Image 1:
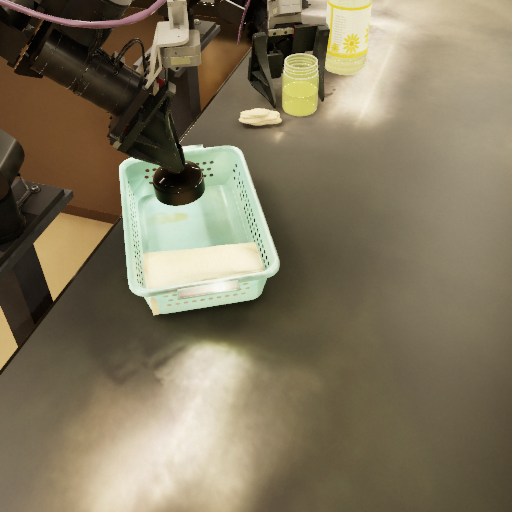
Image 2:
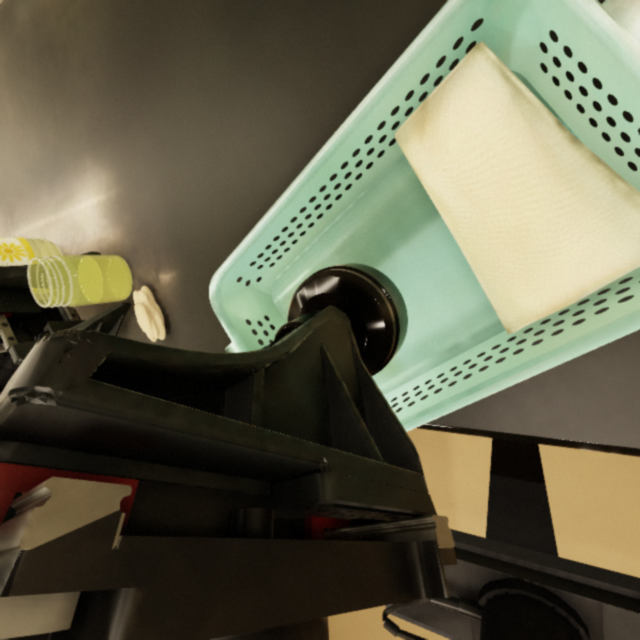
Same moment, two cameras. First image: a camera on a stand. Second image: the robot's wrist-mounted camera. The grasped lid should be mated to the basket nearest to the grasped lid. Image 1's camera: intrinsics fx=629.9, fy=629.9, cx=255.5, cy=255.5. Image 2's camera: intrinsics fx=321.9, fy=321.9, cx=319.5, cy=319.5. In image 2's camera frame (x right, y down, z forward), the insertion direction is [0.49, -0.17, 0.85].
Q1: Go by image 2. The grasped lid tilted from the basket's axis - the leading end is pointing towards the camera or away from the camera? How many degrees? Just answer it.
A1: Away, 1°
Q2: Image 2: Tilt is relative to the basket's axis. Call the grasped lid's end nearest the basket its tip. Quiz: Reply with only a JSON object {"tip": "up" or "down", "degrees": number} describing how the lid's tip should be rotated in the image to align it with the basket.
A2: {"tip": "down", "degrees": 4}
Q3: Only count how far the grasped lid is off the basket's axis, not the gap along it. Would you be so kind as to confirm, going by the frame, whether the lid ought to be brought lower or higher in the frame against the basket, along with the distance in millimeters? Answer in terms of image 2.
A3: Higher, 19.0 mm
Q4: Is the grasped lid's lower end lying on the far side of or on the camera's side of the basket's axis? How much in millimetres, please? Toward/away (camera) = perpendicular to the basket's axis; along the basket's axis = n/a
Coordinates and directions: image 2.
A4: Far side, 21.5 mm
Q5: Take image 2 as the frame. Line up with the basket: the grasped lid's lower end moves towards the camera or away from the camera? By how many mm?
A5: Towards, 21.5 mm
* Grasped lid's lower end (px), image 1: (180, 190)
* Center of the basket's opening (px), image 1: (192, 208)
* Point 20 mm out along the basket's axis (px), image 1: (190, 196)
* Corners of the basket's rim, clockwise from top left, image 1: (121, 159), (237, 145), (278, 269), (133, 291)
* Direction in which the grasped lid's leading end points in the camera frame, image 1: [0.08, 0.72, 0.68]
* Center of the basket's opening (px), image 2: (383, 275)
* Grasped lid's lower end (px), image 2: (353, 317)
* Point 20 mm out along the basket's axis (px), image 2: (372, 277)
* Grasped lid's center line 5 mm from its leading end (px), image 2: (350, 319)
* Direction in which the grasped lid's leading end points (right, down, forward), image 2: [0.46, -0.23, 0.86]
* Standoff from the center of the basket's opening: 11.8 mm
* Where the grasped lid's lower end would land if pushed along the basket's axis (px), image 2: (361, 314)
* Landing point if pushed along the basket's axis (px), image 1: (181, 197)
